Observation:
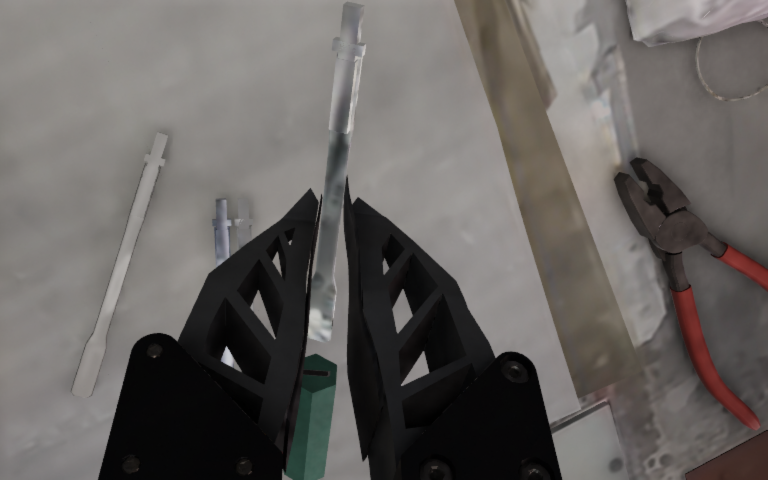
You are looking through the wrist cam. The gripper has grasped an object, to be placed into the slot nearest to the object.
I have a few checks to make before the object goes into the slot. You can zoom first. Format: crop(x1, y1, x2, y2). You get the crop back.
crop(210, 270, 410, 470)
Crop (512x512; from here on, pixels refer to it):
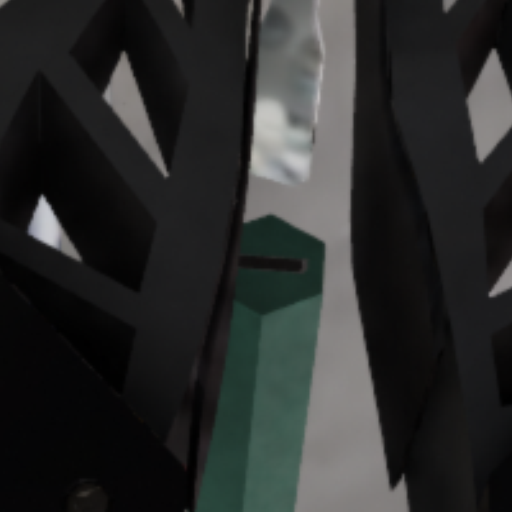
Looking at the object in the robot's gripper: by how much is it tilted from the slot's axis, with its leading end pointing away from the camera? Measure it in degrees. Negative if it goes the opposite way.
-4.2
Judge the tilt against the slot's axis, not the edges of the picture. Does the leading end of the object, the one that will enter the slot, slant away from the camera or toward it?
toward
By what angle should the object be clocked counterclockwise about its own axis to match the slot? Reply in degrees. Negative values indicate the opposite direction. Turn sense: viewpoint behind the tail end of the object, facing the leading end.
16.9
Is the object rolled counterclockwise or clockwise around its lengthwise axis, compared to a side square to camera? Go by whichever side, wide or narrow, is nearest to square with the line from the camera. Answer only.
clockwise
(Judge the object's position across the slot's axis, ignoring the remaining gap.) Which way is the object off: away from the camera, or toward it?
toward
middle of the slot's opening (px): (266, 263)
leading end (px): (273, 178)
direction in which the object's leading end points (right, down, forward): [-0.14, 0.82, 0.56]
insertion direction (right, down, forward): [-0.13, 0.78, 0.62]
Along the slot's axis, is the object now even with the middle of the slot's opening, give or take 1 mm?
no
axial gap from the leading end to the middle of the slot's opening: 19.2 mm
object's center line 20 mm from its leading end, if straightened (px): (286, 47)
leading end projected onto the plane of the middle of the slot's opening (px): (262, 289)
